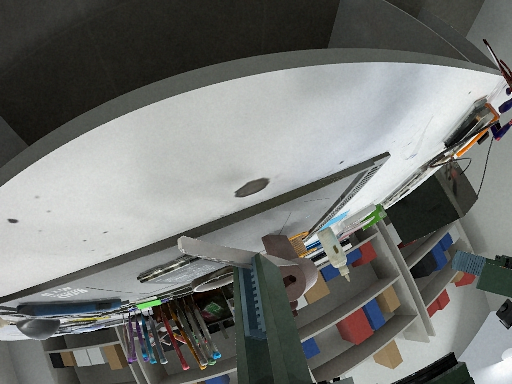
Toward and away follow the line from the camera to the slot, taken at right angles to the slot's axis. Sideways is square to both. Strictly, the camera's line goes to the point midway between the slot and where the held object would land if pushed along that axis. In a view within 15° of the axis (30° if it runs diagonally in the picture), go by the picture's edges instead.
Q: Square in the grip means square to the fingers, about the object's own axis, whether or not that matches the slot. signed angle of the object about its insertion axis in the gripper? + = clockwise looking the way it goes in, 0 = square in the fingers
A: +5°

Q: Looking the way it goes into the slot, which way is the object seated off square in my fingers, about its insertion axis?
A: Clockwise

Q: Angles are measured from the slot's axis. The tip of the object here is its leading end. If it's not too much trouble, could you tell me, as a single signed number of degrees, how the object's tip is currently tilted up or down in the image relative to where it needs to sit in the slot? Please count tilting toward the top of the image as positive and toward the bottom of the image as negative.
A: -10°

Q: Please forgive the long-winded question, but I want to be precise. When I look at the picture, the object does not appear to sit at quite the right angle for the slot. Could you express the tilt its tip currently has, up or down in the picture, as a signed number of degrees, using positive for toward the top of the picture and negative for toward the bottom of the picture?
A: -10°

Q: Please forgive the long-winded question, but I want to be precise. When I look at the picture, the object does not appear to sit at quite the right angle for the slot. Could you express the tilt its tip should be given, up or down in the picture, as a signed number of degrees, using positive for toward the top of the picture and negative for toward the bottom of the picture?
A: +10°

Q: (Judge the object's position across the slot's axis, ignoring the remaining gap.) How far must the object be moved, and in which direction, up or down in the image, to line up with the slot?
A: 11.4 mm down

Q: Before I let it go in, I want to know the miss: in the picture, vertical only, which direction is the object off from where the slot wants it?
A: Up

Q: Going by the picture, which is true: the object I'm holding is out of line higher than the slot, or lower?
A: higher

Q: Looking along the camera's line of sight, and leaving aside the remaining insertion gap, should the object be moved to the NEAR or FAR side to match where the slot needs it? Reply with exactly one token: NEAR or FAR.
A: FAR

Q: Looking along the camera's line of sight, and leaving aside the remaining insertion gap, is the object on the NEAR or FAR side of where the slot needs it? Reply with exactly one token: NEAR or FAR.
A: NEAR
